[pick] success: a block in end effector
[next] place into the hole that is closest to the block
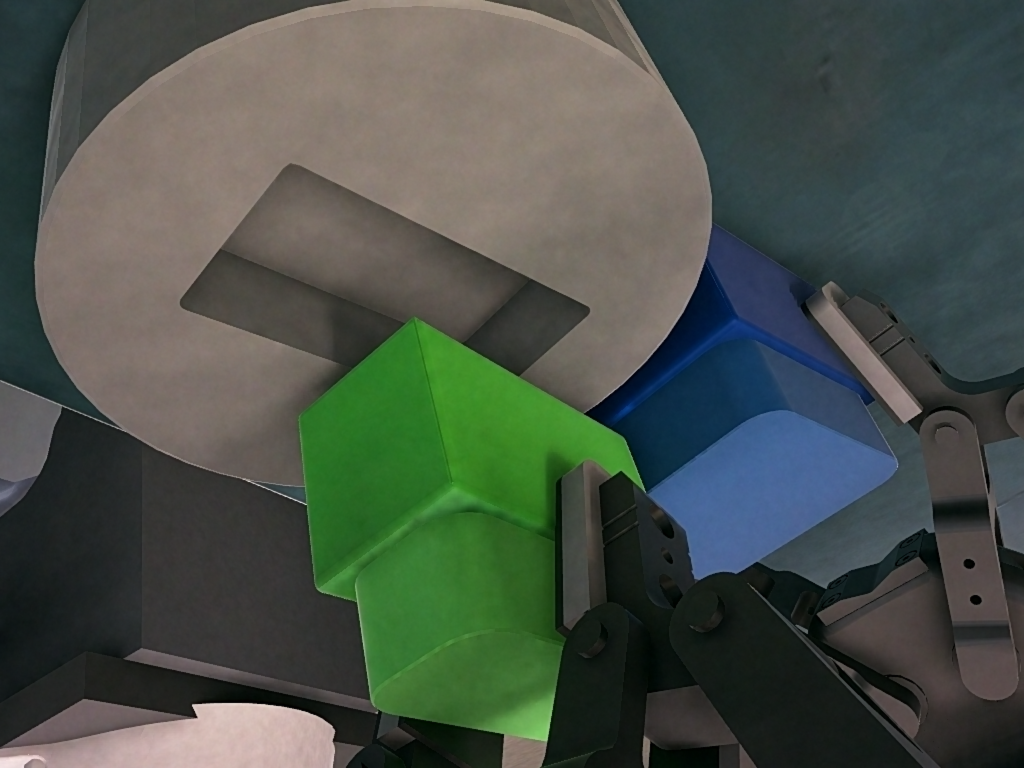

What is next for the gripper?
Swing the block's back end 3° farther from the camera, pivoting on its leading end. Roll it 7° counterclockwise, as seen from its back end. Move the block 0.0078 m left and 0.0332 m closer to the camera. Then push it straight in.
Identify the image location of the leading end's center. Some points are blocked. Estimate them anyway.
(473, 427)
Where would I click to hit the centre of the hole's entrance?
(401, 308)
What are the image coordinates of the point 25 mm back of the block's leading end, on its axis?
(501, 531)
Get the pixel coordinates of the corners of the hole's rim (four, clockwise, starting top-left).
(288, 158), (594, 309), (478, 411), (174, 307)
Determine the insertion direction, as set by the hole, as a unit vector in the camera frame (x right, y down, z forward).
[-0.24, -0.77, 0.59]
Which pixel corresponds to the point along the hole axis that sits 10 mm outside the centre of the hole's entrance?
(411, 351)
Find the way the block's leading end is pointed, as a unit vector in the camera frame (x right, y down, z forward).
[-0.23, -0.74, 0.63]
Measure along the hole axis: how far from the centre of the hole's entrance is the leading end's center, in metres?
0.0055 m
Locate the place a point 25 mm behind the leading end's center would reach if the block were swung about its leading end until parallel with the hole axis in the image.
(502, 535)
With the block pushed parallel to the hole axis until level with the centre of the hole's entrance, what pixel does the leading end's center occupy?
(468, 405)
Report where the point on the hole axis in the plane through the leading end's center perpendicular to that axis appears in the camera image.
(406, 331)
